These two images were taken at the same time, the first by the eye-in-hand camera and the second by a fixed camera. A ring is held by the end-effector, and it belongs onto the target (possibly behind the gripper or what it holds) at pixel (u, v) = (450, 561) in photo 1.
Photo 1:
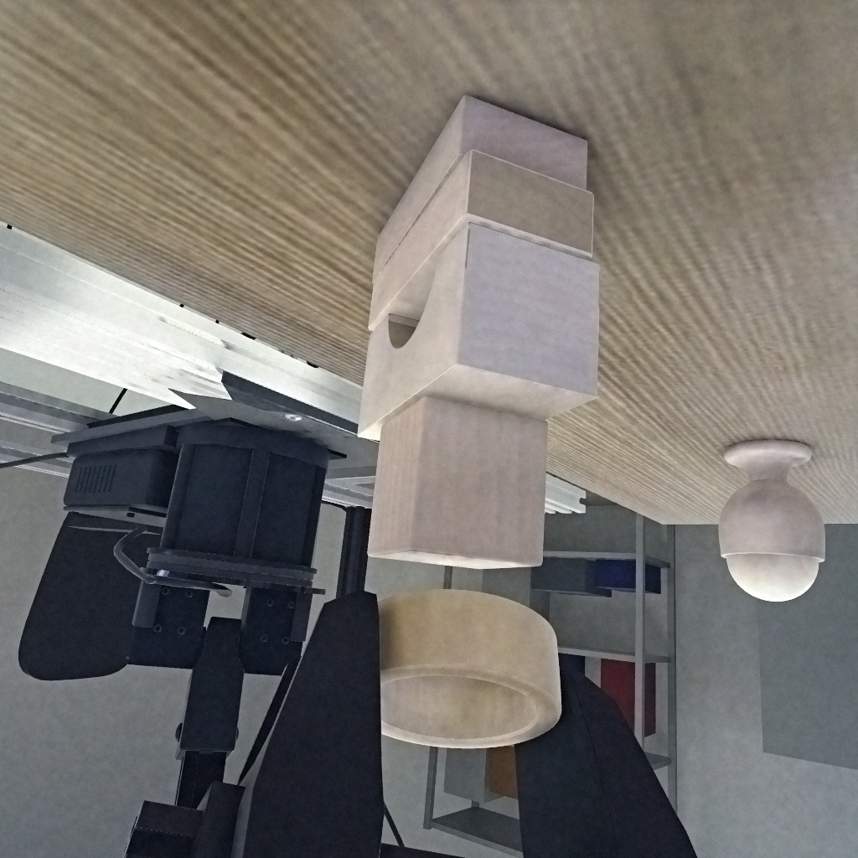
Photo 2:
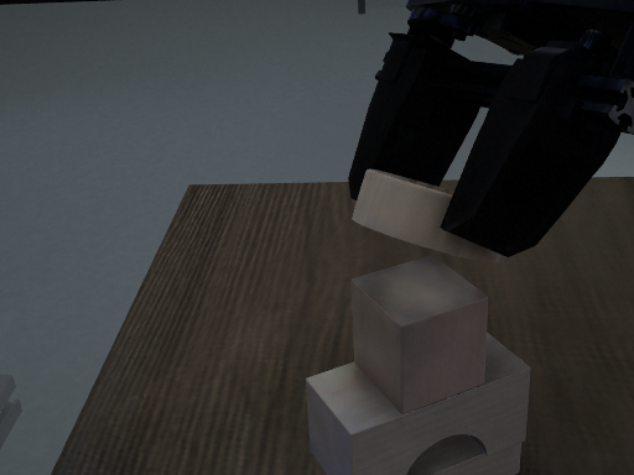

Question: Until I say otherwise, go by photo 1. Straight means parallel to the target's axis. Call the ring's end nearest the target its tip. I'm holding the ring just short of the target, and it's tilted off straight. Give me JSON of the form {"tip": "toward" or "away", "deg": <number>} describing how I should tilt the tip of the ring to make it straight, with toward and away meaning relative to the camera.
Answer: {"tip": "toward", "deg": 28}
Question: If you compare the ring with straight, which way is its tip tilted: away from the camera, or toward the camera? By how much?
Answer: Away from the camera, 28 degrees
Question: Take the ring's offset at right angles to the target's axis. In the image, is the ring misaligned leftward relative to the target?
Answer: No
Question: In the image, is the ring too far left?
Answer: No
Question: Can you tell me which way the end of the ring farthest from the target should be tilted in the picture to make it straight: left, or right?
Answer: Left
